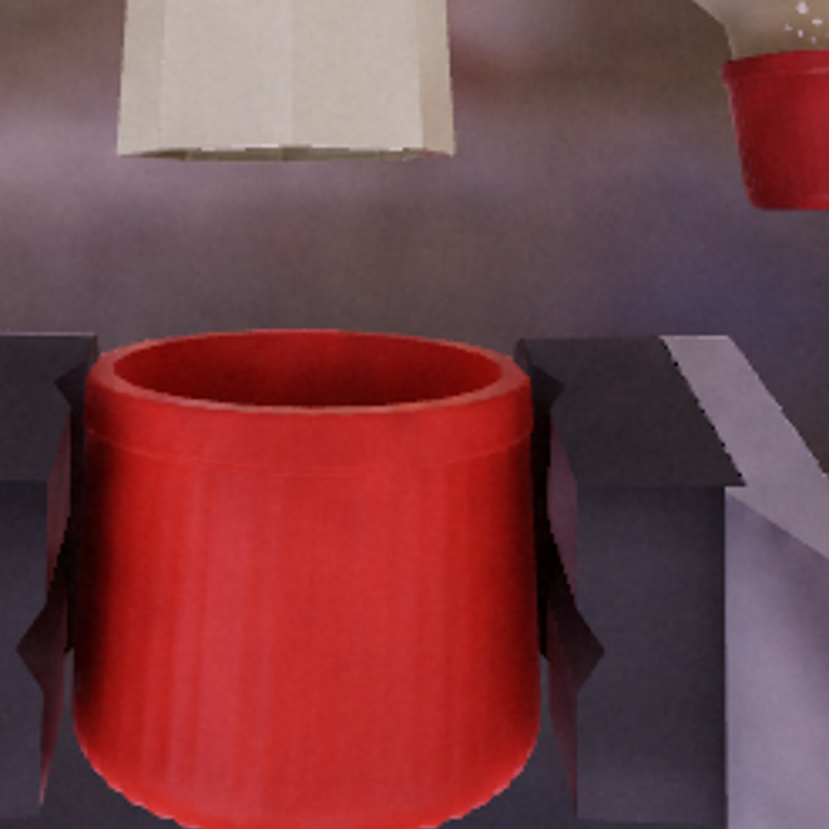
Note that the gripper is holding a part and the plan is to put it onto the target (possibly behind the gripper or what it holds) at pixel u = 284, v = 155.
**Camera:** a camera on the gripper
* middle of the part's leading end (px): (307, 364)
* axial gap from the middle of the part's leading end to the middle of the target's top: 13.1 mm
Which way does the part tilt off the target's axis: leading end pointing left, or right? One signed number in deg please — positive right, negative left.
1
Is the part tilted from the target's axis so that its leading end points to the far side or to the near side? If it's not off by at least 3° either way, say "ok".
near side
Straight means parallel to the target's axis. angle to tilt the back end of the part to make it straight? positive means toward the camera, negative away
+4°
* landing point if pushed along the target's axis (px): (306, 155)
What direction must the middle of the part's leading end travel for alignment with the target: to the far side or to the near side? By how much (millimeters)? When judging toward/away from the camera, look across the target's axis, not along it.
Unclear from this view: probably between 15.0 mm to the near side and 5.0 mm to the far side. A closer look or another angle would help.
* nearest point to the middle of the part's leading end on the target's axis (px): (283, 363)
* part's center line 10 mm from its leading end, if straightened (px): (308, 547)
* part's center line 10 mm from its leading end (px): (306, 544)
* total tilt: 4°
